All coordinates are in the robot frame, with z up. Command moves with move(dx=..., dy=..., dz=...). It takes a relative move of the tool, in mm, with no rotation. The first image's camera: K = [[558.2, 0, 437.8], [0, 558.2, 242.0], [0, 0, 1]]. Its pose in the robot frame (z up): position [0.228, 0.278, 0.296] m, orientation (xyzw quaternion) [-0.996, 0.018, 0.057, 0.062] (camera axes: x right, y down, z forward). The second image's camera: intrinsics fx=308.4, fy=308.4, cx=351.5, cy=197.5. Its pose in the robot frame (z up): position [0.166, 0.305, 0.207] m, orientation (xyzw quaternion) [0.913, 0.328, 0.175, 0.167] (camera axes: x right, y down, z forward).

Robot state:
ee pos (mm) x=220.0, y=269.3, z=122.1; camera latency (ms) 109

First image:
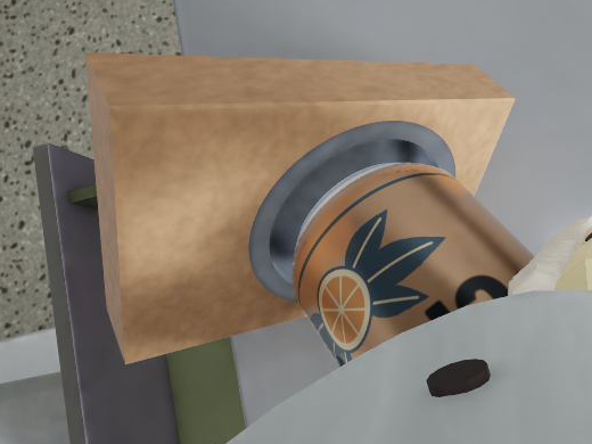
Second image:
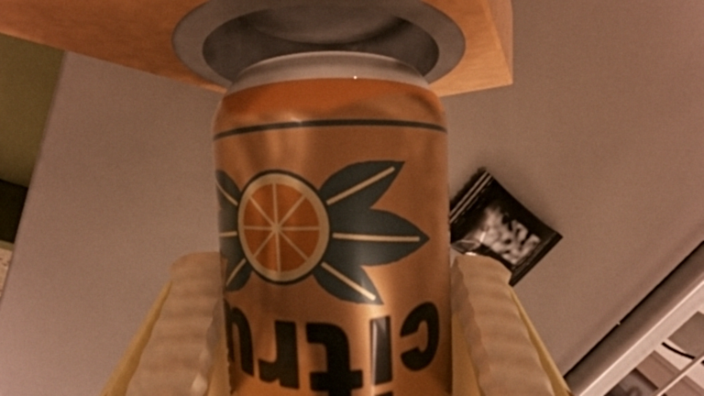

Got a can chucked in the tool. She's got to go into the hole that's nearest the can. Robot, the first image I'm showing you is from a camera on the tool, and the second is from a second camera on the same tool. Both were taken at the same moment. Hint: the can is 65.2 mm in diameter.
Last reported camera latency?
109 ms

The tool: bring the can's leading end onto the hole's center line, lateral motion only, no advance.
move(dx=0.4, dy=-1.7, dz=-3.8)

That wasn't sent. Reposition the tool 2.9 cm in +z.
move(dx=0.0, dy=0.0, dz=29.0)
